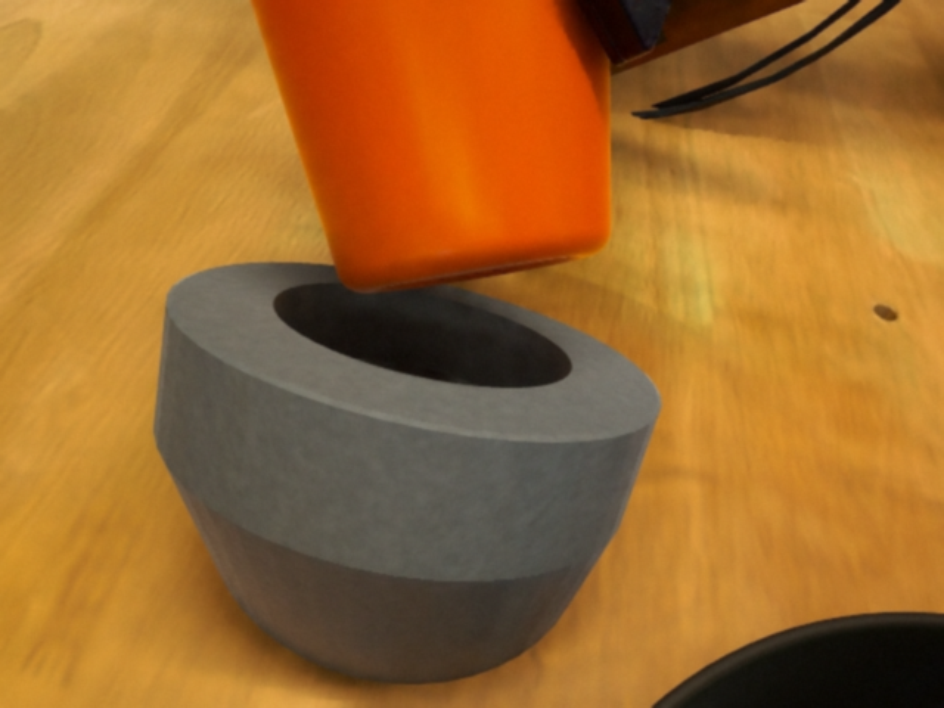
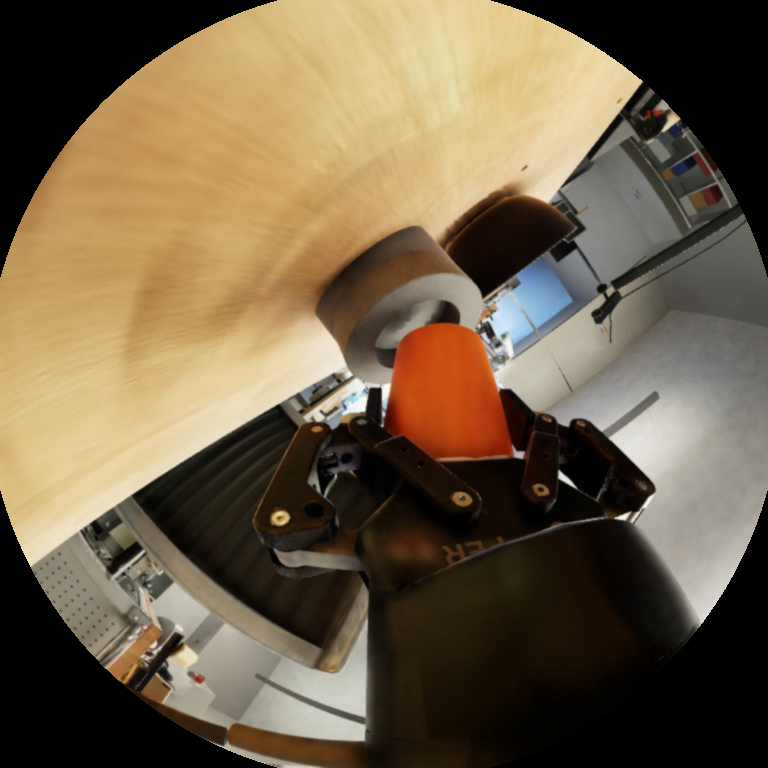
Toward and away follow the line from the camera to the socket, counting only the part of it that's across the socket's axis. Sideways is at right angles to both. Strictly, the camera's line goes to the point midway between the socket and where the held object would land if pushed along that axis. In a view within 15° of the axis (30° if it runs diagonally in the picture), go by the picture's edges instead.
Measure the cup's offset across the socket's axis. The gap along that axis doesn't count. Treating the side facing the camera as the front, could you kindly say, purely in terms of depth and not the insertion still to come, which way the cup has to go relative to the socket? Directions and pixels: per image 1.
Toward the back

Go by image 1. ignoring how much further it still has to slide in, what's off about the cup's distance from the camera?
it's too close

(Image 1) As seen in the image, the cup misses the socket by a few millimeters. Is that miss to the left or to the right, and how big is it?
To the right, 8 mm

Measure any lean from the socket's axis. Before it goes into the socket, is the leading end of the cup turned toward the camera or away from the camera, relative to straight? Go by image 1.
toward

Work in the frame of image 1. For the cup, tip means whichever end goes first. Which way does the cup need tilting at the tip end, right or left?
Left

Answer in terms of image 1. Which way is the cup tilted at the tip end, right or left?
Right

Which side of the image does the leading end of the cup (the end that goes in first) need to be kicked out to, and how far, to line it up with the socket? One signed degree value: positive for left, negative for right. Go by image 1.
22.5°
